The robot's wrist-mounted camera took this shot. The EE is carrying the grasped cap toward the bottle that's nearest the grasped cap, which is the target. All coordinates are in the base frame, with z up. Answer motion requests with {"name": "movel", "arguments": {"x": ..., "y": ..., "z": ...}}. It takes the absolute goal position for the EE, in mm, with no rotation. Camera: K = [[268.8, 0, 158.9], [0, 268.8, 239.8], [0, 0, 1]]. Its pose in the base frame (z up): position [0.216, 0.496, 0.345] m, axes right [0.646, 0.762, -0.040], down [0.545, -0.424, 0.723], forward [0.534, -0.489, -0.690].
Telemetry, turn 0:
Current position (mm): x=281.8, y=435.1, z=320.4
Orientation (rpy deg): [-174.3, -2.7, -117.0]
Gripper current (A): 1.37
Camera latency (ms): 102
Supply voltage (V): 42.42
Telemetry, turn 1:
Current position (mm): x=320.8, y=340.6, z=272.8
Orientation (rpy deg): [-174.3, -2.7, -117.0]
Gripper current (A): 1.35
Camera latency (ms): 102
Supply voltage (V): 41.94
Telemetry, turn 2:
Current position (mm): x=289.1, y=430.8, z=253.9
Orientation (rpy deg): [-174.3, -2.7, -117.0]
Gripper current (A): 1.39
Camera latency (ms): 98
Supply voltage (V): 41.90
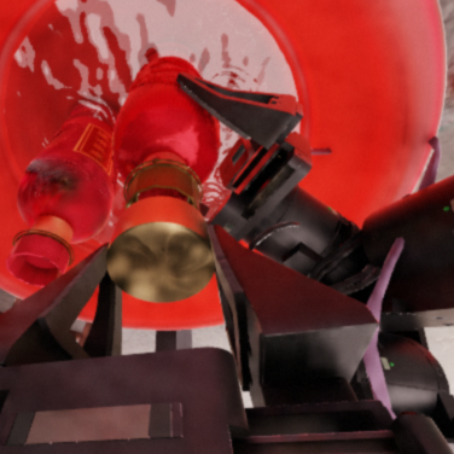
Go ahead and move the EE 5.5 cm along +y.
{"name": "movel", "arguments": {"x": 289.1, "y": 485.8, "z": 253.9}}
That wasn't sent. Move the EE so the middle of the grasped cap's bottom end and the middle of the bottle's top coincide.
{"name": "movel", "arguments": {"x": 290.2, "y": 429.0, "z": 235.5}}
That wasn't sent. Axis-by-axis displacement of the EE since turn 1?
x=-31.7, y=90.2, z=-18.9
